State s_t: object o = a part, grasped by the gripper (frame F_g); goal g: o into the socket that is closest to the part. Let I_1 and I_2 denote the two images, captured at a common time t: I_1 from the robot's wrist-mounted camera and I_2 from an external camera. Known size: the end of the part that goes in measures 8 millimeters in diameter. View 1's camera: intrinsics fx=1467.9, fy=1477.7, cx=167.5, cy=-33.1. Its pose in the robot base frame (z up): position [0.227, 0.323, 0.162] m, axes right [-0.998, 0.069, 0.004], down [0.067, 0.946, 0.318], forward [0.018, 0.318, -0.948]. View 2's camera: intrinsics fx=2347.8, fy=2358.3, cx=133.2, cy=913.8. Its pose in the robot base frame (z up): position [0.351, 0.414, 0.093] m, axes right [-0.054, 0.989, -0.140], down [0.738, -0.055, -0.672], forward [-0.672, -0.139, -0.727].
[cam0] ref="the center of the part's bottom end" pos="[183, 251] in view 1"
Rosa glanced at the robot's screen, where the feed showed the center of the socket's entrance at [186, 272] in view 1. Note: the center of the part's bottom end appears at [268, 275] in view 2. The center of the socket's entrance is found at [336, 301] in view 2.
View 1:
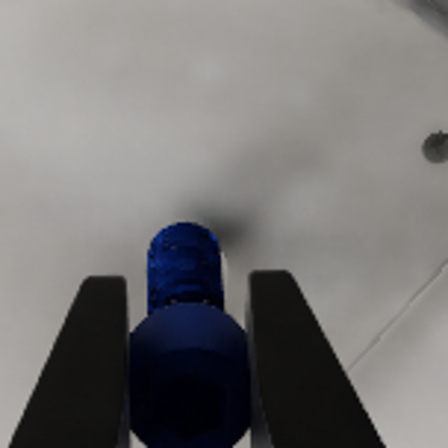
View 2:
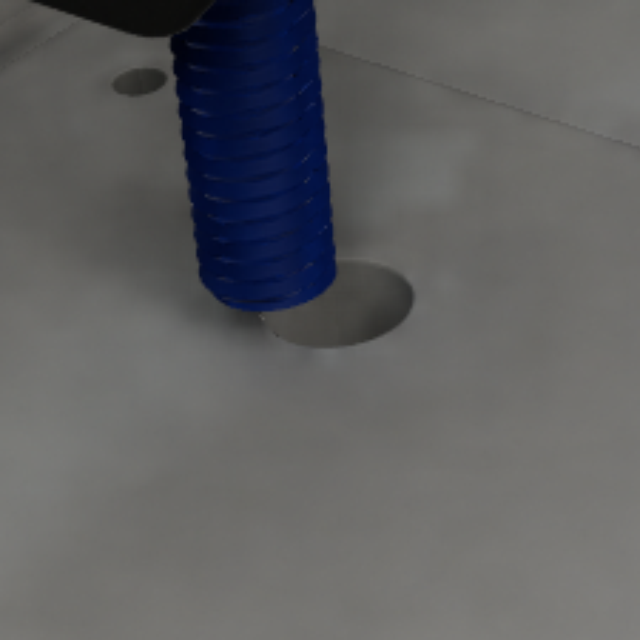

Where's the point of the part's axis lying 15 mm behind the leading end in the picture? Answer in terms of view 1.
[187, 327]

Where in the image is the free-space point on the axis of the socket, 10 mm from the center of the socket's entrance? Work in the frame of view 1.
[188, 320]

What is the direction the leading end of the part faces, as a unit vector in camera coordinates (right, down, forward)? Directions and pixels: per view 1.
[-0.01, -0.32, 0.95]

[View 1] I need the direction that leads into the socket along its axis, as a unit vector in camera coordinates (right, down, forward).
[0.00, -0.32, 0.95]

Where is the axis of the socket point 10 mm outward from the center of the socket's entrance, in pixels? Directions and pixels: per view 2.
[323, 147]

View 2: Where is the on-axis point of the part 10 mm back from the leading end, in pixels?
[251, 117]

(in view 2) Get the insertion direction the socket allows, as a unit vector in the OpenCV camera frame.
[0.14, 0.67, 0.73]

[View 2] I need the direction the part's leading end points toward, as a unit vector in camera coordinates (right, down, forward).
[0.13, 0.68, 0.72]

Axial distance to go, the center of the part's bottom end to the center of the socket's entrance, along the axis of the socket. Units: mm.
2.3 mm

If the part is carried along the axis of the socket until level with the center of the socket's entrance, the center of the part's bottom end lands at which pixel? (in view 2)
[271, 308]

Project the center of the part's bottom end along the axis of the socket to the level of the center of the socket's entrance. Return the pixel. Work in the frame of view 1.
[183, 241]

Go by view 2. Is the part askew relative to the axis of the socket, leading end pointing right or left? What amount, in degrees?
0°

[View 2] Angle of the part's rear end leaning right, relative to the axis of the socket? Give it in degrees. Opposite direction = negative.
0

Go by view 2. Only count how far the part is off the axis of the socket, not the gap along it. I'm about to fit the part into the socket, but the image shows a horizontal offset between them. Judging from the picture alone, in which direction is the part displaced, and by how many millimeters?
Left, 3.9 mm.

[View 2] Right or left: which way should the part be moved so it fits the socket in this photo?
right

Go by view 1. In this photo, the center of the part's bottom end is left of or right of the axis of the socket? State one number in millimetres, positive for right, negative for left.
-0.3

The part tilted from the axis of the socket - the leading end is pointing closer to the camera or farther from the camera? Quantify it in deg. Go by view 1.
0°
